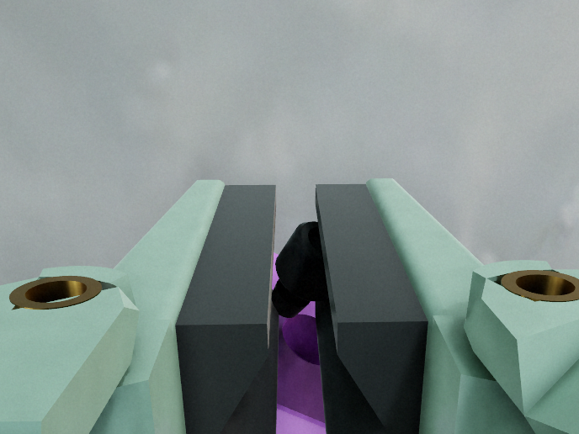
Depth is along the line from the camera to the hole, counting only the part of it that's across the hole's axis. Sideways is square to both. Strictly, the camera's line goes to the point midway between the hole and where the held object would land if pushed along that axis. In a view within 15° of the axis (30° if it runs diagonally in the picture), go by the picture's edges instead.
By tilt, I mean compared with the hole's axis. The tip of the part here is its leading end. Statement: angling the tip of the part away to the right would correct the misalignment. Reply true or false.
true

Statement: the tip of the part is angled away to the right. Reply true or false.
false

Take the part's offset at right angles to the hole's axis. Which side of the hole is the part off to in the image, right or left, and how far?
Left, 6.8 mm

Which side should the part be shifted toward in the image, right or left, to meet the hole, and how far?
Right, 6.8 mm

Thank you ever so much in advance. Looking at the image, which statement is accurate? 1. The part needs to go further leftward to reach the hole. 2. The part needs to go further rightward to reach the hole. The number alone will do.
2
